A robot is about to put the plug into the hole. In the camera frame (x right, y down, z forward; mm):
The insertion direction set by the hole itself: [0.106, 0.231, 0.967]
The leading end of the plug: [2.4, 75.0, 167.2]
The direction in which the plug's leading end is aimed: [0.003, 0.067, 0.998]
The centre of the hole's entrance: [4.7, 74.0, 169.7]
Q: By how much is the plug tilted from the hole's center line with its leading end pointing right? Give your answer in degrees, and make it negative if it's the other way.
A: -6

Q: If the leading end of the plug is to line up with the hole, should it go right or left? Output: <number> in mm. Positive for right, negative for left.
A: 2.1

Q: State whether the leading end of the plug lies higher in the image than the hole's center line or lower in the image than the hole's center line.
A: lower

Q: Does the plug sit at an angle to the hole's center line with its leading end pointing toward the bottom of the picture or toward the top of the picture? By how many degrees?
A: up, 10°
